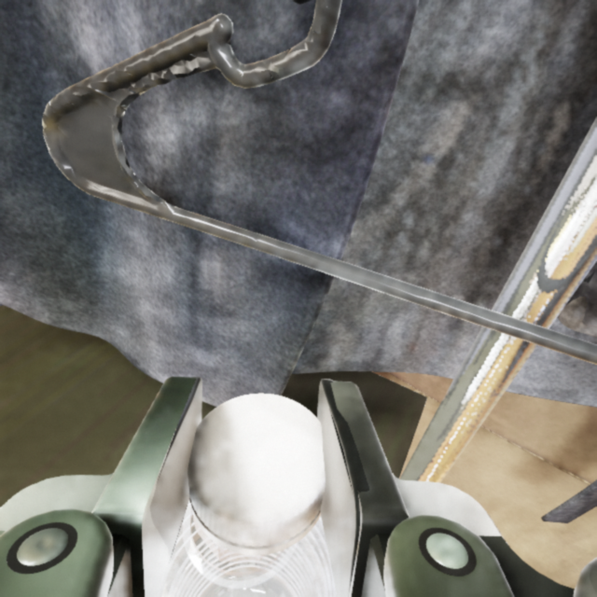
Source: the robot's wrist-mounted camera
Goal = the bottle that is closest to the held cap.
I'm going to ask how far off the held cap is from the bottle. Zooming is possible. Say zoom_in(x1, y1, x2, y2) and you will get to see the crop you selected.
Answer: zoom_in(110, 337, 370, 597)
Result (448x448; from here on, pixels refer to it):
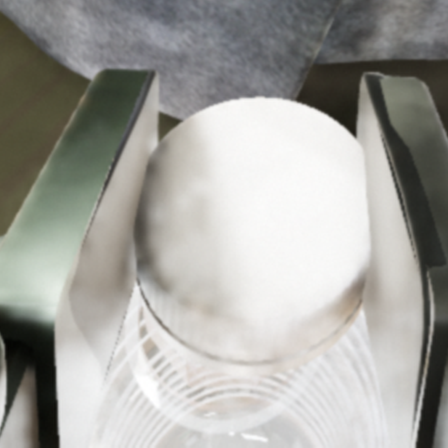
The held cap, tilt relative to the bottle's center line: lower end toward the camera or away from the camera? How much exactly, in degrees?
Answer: toward, 5°
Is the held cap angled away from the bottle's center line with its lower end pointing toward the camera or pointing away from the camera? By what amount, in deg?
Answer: toward, 5°
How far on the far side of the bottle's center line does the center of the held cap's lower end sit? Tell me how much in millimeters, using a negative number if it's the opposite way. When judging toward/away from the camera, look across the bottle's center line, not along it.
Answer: -2.1
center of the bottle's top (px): (229, 275)
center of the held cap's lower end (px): (257, 247)
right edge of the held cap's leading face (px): (372, 243)
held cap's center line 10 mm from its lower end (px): (259, 199)
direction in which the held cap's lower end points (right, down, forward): [-0.08, 0.80, 0.59]
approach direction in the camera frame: [-0.08, 0.75, 0.66]
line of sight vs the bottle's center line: 22°
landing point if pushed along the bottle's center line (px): (255, 291)
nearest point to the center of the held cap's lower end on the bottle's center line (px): (228, 231)
